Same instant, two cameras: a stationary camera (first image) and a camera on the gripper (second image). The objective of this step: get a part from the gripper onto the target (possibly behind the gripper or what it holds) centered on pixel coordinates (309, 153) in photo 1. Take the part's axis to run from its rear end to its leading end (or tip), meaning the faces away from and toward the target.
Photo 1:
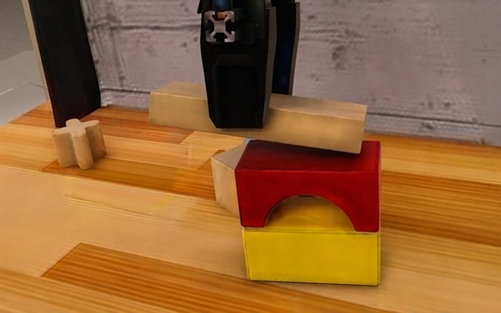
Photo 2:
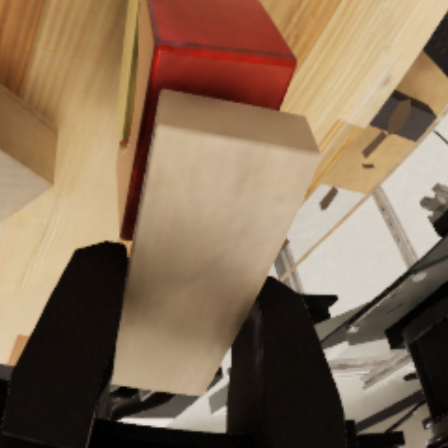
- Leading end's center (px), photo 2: [188, 260]
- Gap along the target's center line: 11.5 mm
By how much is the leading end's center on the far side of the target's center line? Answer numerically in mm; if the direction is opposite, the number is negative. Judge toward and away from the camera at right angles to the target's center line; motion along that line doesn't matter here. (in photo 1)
+3.6
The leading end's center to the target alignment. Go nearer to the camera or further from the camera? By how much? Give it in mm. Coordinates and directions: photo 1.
Nearer, 3.6 mm
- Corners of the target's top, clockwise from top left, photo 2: [155, 43], [302, 60], [224, 244], [118, 242]
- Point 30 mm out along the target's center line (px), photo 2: [222, 278]
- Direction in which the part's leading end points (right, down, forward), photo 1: [-0.08, 0.95, 0.30]
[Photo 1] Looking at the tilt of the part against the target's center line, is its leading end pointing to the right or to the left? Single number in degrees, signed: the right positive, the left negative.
-10.0
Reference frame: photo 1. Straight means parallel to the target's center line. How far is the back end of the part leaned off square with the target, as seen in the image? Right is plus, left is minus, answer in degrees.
10.0°
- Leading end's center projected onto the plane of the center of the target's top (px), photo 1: [260, 154]
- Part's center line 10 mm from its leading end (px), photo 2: [187, 292]
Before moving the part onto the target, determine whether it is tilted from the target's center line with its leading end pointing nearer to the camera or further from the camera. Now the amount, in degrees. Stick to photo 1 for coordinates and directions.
Nearer, 9.4°
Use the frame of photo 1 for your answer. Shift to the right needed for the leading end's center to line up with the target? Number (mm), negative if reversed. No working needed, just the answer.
+21.3
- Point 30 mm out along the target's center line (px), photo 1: [305, 89]
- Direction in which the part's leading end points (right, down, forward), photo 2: [0.09, -0.51, 0.85]
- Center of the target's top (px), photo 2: [198, 165]
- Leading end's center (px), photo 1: [257, 130]
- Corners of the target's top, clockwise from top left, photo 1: [248, 138], [381, 139], [378, 171], [233, 168]
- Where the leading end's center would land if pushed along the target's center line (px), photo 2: [182, 224]
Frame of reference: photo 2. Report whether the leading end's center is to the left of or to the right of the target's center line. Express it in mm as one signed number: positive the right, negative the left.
-6.4
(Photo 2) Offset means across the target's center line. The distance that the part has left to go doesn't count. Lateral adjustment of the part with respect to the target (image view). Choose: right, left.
Right
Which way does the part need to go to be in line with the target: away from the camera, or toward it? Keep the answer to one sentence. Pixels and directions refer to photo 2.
It needs to go toward the camera.
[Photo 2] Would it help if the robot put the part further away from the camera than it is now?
No
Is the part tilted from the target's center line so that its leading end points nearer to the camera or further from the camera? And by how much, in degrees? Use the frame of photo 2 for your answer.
Further, 11.3°
